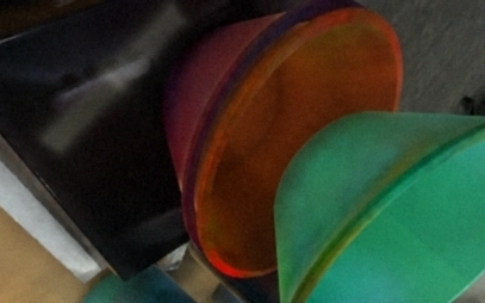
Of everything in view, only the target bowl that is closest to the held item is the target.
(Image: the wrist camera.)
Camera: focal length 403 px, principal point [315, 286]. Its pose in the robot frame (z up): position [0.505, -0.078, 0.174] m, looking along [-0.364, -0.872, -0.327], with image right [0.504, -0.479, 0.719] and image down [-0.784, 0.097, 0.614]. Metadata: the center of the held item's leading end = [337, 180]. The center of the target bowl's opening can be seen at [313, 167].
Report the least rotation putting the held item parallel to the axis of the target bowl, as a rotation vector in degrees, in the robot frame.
[12, 7, 0]

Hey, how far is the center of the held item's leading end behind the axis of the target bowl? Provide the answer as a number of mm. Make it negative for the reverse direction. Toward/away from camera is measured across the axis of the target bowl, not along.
-0.2

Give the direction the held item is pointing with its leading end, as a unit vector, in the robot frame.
[0.12, -0.21, -0.97]

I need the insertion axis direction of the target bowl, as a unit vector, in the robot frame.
[0.00, 0.00, -1.00]

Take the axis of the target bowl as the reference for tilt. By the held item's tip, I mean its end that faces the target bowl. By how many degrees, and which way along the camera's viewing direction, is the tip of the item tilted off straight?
11° away from the camera

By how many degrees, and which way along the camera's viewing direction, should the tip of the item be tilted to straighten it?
11° toward the camera

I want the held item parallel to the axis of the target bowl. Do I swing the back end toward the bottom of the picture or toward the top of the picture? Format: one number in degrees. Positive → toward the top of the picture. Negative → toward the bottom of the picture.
9

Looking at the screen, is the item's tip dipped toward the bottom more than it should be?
No

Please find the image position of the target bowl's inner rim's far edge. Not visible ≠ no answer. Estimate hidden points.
[353, 196]

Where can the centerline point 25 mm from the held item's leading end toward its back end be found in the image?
[372, 218]

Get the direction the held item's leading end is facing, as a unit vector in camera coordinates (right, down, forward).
[-0.54, -0.71, 0.45]

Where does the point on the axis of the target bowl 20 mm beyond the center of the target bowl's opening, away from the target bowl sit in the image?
[347, 192]

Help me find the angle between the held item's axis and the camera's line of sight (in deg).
54

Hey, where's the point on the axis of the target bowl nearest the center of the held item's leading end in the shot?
[335, 183]

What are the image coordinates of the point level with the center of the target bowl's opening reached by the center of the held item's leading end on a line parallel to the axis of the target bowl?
[315, 164]

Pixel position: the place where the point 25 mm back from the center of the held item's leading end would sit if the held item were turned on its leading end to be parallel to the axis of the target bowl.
[383, 213]
